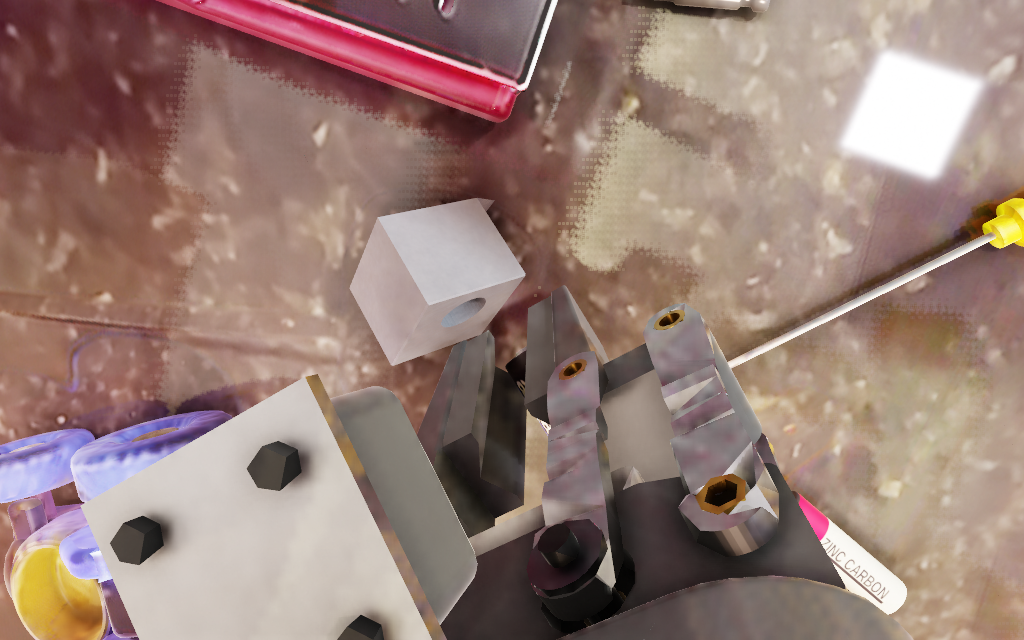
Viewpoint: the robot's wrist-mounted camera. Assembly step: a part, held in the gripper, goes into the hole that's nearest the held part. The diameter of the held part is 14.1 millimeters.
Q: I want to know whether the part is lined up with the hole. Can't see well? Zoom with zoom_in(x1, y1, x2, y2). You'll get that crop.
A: zoom_in(430, 250, 590, 410)
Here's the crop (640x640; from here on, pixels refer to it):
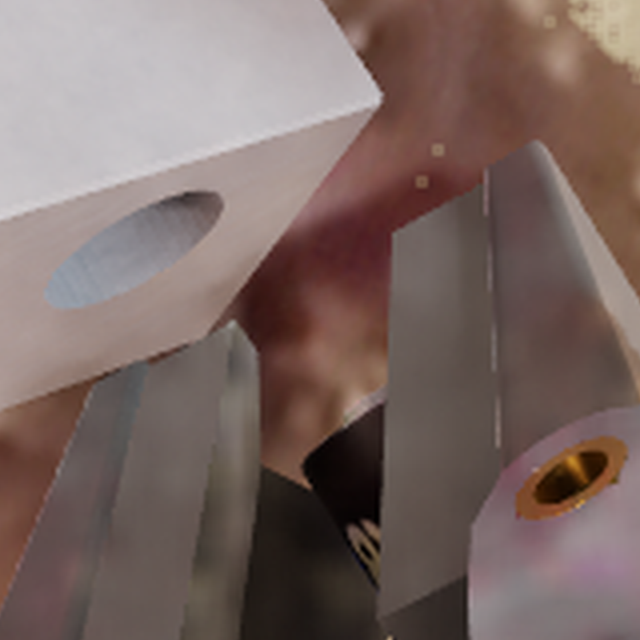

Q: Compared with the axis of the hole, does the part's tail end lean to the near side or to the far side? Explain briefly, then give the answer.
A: If it were straight, the part would be seen about 77° from end-on
It's seen about 84° from end-on
Its tail end leans 84 - 77 = 7° to the far side, so its leading end points to the near side
Final answer: Far side

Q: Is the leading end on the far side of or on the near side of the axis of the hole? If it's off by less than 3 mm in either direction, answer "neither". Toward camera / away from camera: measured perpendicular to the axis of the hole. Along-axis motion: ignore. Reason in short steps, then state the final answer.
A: Leading end at (370, 397), hole at (135, 250)
Gap along the axis ≈ 18.0 mm
Pushed straight in, it lands at (245, 195)
Its miss has a component of 10.2 px to the far side
Scale that way ≈ 4.39 px/mm
Offset = 10.2 / 4.39 = 2.3 mm
Final answer: neither
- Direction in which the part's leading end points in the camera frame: [-0.53, -0.83, 0.15]
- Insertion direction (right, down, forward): [-0.51, -0.82, 0.28]
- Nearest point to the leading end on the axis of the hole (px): (258, 456)
